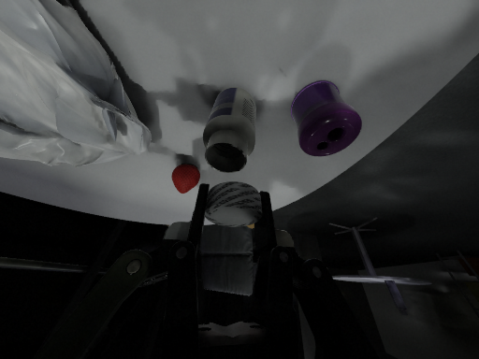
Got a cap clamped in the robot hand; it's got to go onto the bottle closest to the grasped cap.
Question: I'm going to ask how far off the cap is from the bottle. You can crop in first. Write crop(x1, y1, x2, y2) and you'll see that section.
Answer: crop(190, 130, 300, 240)
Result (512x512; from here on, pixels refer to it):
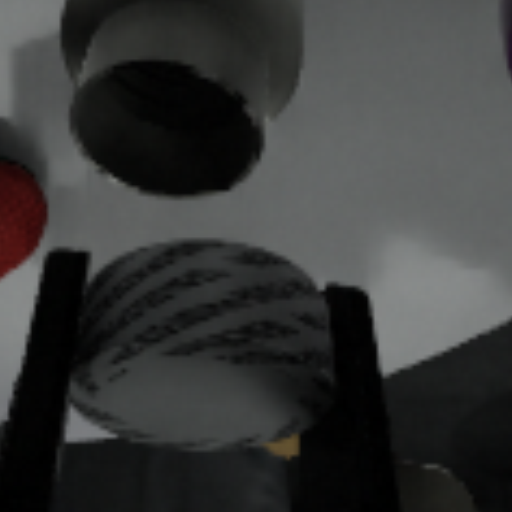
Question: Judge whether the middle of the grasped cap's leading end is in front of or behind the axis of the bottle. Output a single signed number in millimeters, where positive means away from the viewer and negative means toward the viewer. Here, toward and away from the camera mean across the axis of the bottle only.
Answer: 11
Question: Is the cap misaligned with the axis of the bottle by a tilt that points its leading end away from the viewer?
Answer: yes
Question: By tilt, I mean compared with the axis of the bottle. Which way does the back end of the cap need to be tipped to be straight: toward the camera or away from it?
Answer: The back end needs to be tipped away from the camera.
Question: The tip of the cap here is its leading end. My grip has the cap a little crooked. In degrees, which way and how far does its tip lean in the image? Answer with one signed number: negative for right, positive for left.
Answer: 4°
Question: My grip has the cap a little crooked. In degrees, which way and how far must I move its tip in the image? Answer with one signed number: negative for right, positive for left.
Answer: -4°
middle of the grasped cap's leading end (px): [204, 309]
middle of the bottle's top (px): [166, 138]
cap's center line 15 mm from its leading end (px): [201, 396]
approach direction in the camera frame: [0.08, -0.80, 0.59]
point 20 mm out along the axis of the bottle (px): [148, 231]
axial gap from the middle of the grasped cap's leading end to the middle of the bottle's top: 26 mm
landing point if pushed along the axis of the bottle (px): [218, 187]
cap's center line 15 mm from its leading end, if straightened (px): [194, 397]
